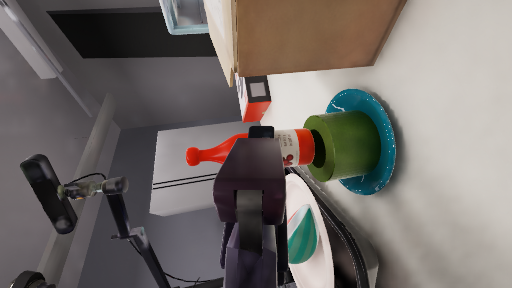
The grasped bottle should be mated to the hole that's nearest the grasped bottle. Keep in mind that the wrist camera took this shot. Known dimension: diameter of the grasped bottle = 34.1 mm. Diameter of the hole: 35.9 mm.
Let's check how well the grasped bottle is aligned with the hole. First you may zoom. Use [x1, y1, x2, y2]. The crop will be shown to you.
[180, 50, 370, 240]
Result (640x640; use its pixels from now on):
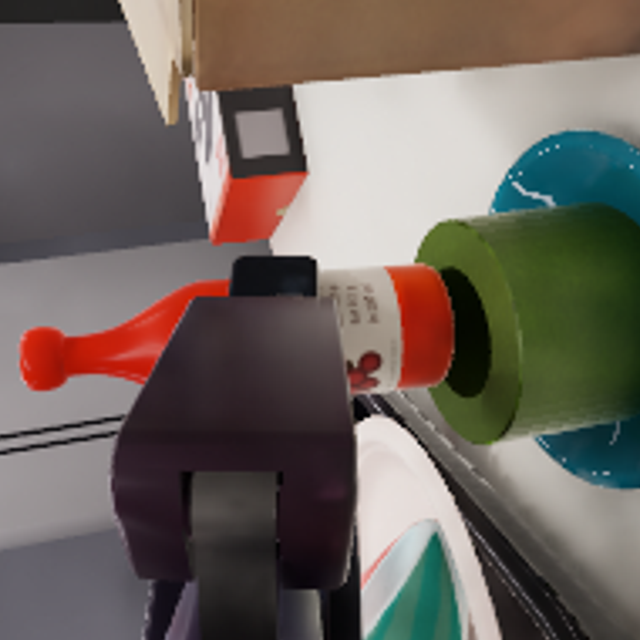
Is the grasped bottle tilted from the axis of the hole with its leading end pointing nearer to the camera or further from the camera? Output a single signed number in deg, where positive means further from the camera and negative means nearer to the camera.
-5
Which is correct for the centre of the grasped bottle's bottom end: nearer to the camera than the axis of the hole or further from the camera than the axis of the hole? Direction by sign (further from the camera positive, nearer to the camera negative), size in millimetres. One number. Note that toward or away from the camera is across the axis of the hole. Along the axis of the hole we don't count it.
1.5
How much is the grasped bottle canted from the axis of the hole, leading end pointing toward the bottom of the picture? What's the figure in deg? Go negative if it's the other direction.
4
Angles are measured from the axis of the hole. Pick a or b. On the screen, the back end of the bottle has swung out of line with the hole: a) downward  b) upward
b
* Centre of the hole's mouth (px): (456, 332)
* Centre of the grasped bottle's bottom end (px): (435, 323)
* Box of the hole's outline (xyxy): [426, 267, 491, 398]
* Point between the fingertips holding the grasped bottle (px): (276, 313)
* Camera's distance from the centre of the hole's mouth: 18.9 cm
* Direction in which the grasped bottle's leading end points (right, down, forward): [0.99, -0.09, 0.07]
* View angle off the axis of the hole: 64 degrees
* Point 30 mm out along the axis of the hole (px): (350, 349)
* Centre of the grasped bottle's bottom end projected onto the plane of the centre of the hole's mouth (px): (451, 321)
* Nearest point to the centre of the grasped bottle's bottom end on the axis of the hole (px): (440, 335)
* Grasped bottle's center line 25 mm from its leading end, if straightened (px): (348, 337)
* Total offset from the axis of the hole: 3.6 mm
